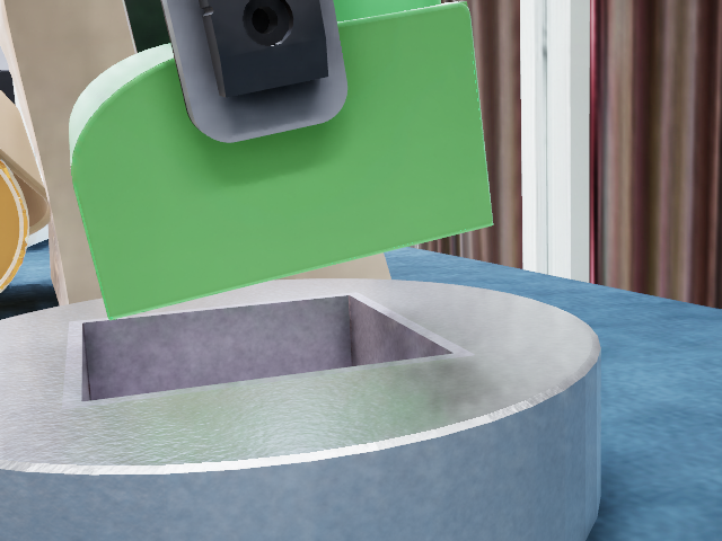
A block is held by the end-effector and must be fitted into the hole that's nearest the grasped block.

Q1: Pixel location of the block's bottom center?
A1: (269, 230)

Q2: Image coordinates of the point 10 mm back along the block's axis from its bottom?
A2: (259, 178)

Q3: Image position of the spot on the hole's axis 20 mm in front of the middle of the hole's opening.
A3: (239, 238)

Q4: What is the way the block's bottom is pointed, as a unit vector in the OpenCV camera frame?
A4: [0.15, 0.94, 0.30]

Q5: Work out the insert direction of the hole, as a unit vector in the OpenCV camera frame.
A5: [0.04, 0.99, 0.16]

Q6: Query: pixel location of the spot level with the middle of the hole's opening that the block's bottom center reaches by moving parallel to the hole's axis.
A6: (276, 346)

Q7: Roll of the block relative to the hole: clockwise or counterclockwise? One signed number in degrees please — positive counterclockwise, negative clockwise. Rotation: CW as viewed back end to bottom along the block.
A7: 0

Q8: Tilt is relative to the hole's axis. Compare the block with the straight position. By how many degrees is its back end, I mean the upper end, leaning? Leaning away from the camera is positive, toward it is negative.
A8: -8°

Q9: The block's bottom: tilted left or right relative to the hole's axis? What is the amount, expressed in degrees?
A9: Right, 7°

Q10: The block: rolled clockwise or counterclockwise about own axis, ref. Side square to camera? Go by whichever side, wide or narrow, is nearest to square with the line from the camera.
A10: Counterclockwise

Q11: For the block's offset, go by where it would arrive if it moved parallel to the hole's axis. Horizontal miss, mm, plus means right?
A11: 5.8 mm

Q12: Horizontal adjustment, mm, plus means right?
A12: -5.8 mm

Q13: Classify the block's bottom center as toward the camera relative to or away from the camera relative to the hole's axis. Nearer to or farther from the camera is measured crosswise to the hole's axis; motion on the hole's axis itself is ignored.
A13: Toward

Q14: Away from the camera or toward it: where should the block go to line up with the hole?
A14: Away from it
